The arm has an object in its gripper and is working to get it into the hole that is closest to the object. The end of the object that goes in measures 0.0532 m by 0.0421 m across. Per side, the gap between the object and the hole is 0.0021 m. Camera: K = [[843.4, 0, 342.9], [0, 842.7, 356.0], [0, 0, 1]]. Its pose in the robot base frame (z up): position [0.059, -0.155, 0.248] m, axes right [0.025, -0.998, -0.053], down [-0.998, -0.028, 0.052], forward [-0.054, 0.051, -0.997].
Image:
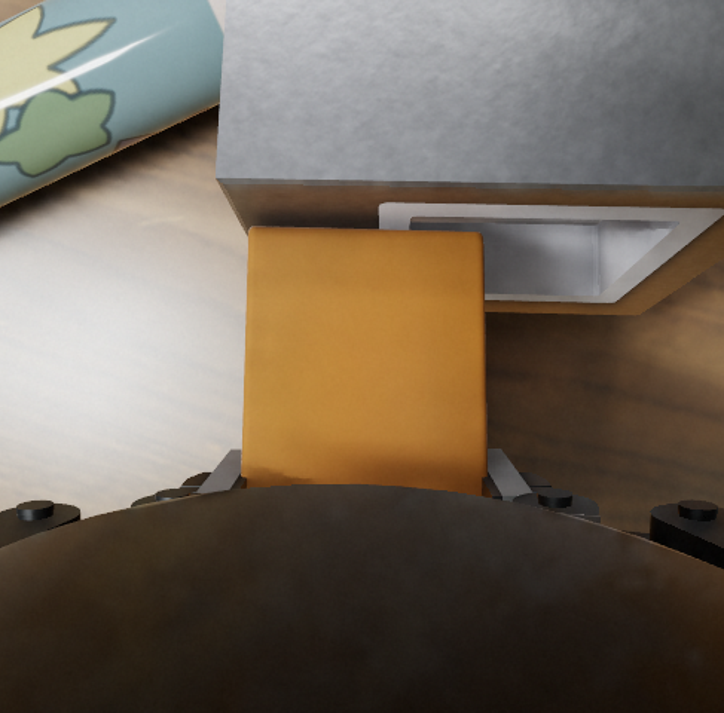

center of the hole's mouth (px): (519, 262)
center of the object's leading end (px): (366, 266)
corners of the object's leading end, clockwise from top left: (247, 222), (484, 228), (456, 298), (280, 293)
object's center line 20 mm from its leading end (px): (363, 361)
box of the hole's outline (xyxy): [403, 216, 682, 296]
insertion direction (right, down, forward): [0.04, -0.99, 0.15]
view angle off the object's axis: 74 deg
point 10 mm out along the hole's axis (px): (518, 310)
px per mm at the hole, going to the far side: 1.4
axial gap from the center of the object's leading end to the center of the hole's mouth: 1.7 mm
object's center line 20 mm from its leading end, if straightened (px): (363, 361)
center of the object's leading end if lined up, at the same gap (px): (519, 270)
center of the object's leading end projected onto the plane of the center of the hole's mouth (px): (367, 257)

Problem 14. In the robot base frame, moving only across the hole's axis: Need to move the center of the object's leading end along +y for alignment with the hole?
no

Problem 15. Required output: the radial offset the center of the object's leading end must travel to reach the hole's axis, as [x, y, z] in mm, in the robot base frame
[-0.2, -31.2, -0.8]

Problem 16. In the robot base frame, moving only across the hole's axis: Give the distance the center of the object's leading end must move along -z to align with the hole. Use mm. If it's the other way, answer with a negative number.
0.8

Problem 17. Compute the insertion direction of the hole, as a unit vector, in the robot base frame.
[0.98, 0.00, -0.20]

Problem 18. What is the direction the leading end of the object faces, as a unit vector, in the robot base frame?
[0.98, 0.00, -0.22]

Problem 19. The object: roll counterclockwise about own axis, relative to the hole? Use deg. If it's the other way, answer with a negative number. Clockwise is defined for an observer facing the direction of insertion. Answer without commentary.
-1
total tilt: 1 deg
